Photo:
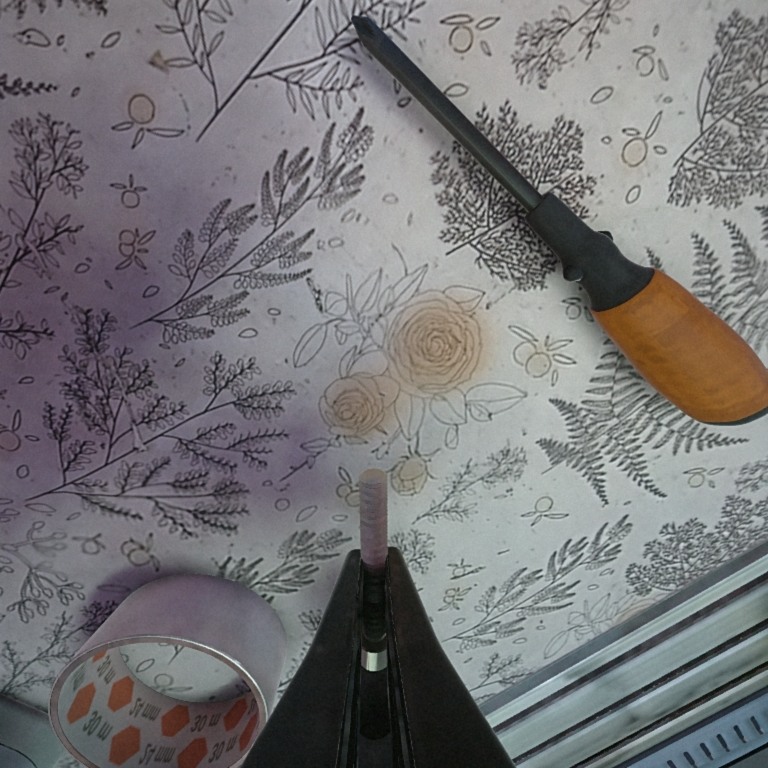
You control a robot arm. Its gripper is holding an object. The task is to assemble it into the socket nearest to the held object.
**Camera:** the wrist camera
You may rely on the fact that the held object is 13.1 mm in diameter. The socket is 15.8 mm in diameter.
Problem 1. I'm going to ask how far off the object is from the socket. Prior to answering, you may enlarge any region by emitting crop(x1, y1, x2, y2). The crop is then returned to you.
crop(140, 408, 500, 768)
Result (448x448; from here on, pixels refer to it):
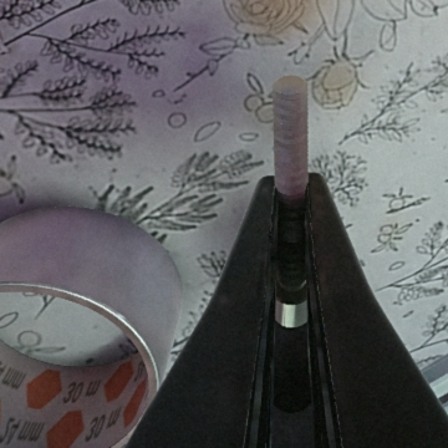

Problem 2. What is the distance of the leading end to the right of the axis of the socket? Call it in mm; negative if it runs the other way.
0.9

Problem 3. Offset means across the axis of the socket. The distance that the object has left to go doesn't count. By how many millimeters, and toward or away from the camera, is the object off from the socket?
5.4 mm away from the camera.

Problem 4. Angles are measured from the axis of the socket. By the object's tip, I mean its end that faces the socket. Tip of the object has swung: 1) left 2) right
1
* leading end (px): (292, 298)
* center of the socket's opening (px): (292, 367)
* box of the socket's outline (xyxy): [262, 328, 323, 412]
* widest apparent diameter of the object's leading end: 58 px
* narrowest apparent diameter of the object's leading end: 49 px
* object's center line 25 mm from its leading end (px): (291, 220)
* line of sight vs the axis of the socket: 29°
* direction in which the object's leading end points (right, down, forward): [0.00, 0.98, 0.20]
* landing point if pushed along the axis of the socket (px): (294, 339)
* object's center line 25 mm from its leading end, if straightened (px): (289, 220)
